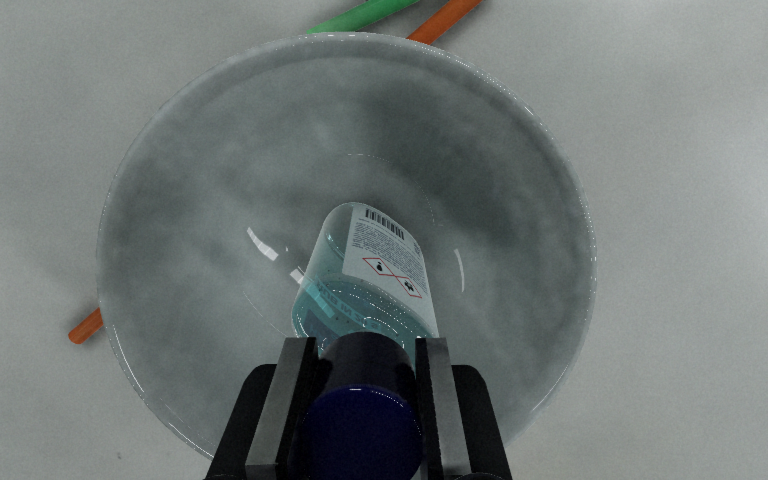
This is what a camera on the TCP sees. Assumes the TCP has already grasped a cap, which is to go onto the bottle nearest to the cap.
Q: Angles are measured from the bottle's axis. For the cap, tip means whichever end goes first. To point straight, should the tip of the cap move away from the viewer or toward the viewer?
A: toward

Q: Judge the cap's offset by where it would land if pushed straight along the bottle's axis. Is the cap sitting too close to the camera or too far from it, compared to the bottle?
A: Too close

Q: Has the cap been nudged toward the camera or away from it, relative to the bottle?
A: Toward it
